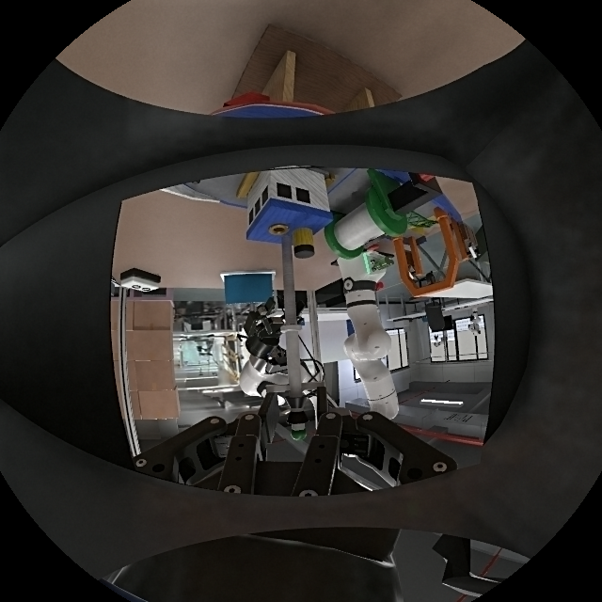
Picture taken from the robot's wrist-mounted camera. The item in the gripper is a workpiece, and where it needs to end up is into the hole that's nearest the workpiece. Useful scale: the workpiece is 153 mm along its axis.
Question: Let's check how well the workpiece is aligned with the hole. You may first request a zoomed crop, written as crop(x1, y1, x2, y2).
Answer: crop(250, 190, 350, 290)
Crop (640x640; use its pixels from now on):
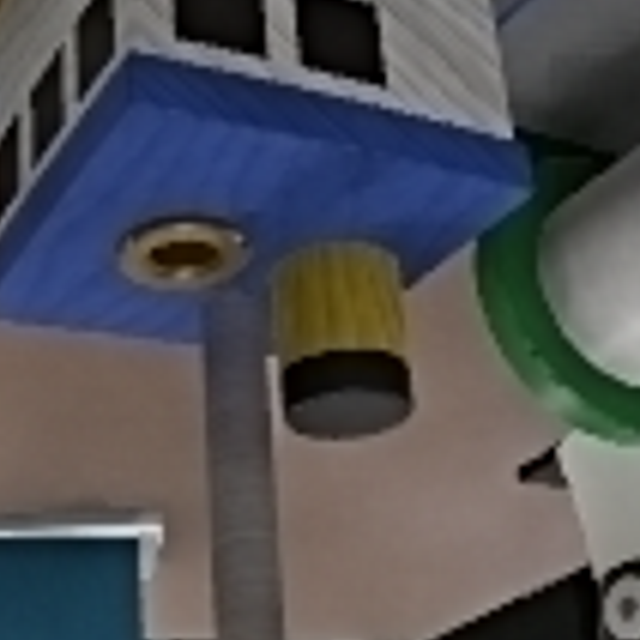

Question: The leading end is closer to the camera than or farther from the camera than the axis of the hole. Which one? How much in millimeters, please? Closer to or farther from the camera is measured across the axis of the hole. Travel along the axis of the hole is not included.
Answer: 0 mm

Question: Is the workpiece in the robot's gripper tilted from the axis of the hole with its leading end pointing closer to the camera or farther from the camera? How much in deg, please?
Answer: 5 degrees farther

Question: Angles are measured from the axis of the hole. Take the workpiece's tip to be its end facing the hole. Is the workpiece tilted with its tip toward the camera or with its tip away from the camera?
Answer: It's tilted 5° with its tip away from the camera.
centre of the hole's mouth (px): [183, 260]
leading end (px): [231, 296]
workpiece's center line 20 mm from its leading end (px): [239, 439]
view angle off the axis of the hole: 62 degrees
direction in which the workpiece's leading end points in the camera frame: [-0.07, -0.96, 0.27]

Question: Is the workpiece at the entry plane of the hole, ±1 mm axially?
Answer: no
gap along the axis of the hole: 5 mm
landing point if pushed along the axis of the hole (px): [229, 258]
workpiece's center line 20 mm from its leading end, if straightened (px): [242, 444]
